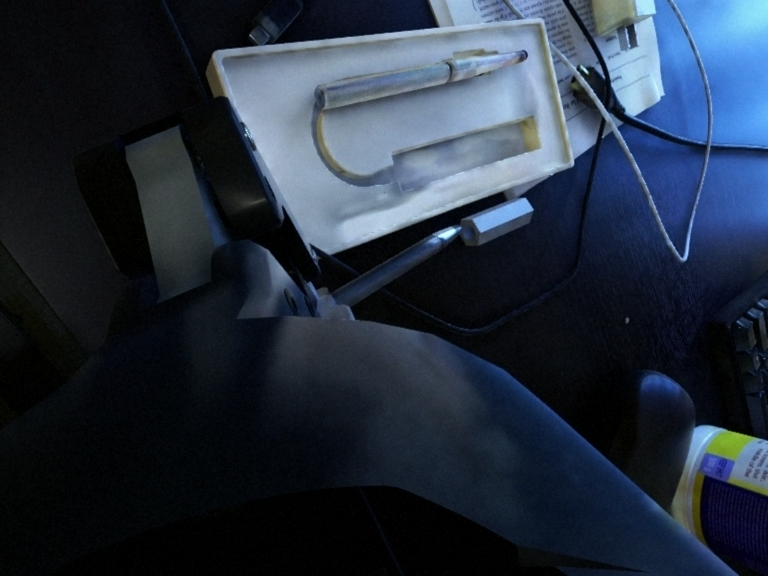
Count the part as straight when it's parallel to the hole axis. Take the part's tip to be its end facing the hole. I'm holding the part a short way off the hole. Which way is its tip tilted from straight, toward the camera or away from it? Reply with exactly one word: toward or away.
away
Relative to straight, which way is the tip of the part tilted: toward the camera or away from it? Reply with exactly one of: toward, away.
away
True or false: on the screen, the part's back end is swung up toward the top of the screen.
False
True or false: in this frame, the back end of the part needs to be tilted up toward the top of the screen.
True
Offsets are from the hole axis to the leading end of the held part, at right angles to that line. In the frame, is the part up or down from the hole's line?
It's up from the line in the frame.
